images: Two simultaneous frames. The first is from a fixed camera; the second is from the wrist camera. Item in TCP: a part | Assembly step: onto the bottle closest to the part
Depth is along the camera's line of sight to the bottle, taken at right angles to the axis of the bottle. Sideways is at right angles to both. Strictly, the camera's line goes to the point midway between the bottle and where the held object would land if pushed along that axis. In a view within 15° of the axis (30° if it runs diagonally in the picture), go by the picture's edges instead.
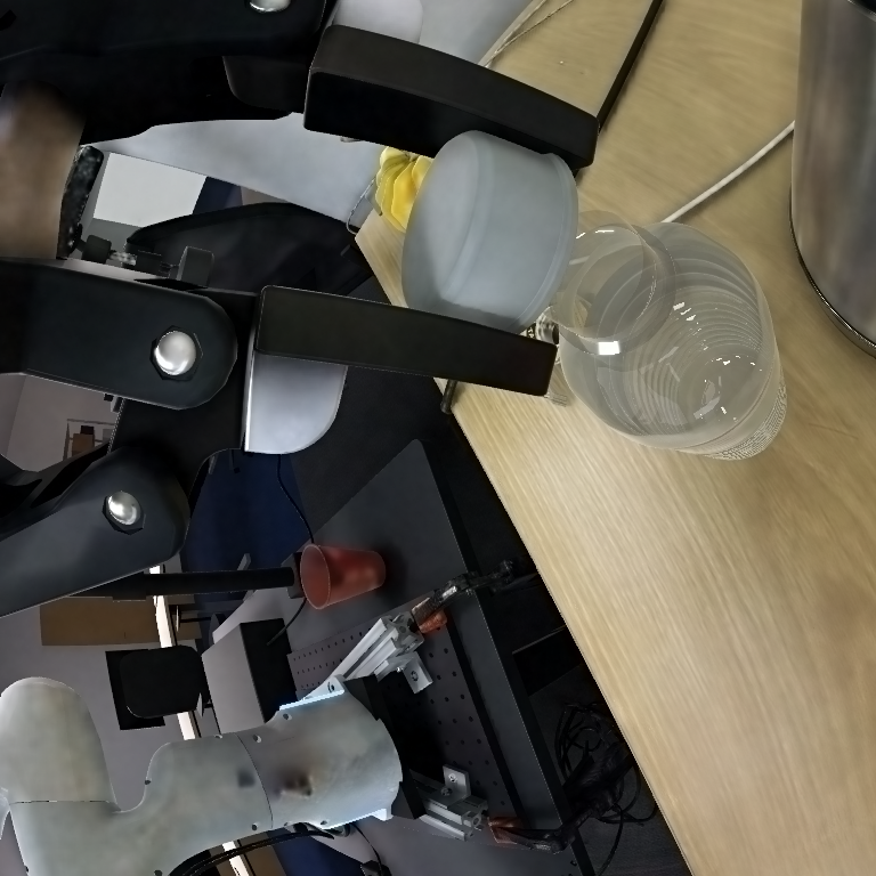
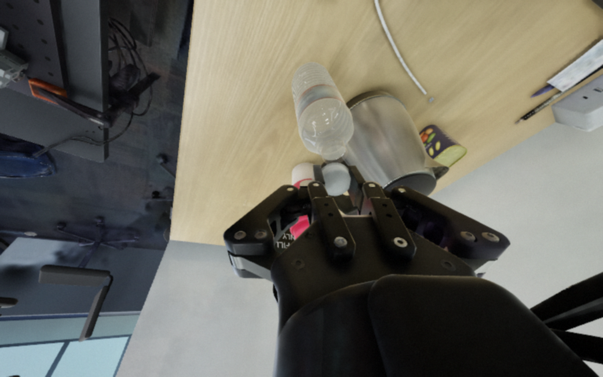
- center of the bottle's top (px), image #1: [600, 280]
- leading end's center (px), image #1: [512, 243]
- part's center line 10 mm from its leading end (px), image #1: [449, 224]
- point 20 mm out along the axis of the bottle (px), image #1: [547, 239]
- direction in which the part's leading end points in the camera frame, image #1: [0.91, 0.07, 0.41]
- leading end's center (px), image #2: [333, 177]
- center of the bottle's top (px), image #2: [333, 151]
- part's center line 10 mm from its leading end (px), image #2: [335, 182]
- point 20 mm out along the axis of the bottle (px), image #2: [337, 164]
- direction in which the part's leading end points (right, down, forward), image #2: [0.01, -0.54, 0.84]
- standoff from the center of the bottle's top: 32.4 mm
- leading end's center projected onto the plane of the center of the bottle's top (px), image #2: [327, 154]
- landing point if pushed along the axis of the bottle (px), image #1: [610, 310]

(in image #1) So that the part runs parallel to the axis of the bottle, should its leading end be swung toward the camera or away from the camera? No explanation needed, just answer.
away

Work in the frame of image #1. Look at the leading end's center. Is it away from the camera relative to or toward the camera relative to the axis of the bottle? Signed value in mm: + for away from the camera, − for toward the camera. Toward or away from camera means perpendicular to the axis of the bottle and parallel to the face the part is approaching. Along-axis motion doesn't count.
-6.3

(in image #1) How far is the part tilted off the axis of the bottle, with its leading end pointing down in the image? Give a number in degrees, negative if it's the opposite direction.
-13

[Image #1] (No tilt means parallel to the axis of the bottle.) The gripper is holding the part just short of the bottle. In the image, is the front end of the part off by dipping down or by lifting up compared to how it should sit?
up
